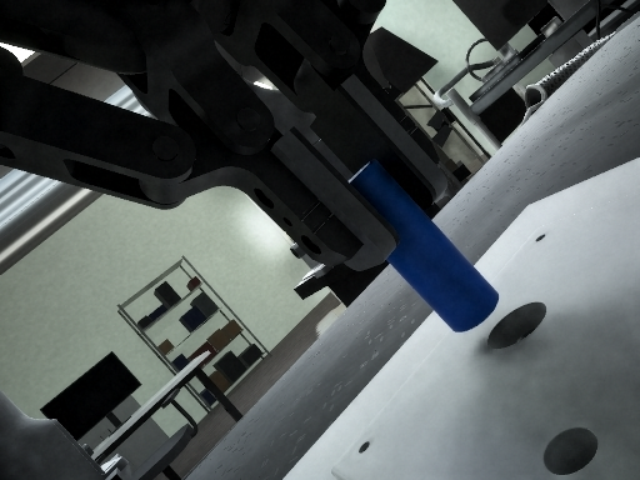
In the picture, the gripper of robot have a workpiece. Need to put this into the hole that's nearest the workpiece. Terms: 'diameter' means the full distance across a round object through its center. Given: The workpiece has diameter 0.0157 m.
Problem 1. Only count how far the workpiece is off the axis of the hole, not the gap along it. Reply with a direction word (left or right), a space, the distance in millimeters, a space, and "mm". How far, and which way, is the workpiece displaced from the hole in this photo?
left 6 mm
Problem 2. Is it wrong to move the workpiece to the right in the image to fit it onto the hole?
No
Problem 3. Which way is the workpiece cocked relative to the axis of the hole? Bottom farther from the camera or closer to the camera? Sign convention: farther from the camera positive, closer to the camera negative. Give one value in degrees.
4.2
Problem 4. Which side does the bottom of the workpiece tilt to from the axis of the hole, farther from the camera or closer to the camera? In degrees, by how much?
farther, 4.2°
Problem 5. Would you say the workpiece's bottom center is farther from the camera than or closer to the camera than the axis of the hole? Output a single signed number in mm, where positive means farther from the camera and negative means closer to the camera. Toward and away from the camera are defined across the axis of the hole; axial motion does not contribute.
6
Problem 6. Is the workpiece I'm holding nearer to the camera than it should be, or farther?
It's farther than it should be.
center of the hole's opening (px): (515, 324)
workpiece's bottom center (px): (475, 312)
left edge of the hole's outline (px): (488, 345)
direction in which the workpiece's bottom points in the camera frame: [0.69, 0.72, 0.09]
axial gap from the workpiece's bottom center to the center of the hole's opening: 7 mm
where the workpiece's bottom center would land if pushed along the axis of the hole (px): (492, 331)
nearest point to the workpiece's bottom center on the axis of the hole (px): (498, 304)
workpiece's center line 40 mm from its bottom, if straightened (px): (378, 200)
